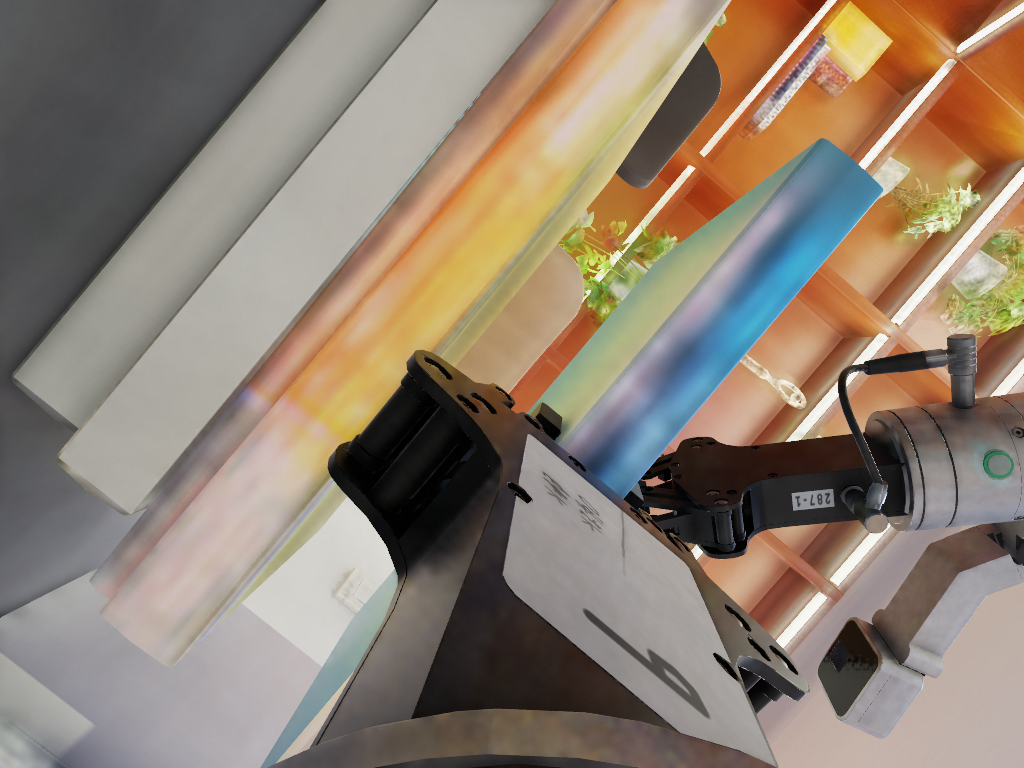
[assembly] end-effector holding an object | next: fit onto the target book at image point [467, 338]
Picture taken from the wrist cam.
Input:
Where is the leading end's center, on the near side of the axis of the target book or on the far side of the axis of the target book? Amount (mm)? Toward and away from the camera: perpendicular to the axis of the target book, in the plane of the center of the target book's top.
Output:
Hard to tell from this view: probably between 7.0 mm to the near side and 12.0 mm to the far side. A closer look or another angle would help.
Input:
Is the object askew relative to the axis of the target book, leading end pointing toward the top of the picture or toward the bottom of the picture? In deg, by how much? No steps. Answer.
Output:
up, 1 degree
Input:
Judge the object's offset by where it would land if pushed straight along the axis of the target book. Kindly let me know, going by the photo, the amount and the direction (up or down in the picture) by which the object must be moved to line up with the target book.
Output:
Up, 25.3 mm
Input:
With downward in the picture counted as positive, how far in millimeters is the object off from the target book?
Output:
+25.3 mm
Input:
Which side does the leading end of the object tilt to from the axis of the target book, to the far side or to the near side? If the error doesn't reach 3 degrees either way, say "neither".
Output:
neither
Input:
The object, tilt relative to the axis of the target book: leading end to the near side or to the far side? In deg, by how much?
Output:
far side, 1 degree
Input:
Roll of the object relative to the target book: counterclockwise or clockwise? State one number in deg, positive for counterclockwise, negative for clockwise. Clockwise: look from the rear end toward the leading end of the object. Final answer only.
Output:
3
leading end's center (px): (505, 461)
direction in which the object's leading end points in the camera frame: [-0.76, -0.65, -0.02]
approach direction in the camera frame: [-0.77, -0.64, -0.04]
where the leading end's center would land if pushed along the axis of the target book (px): (422, 394)
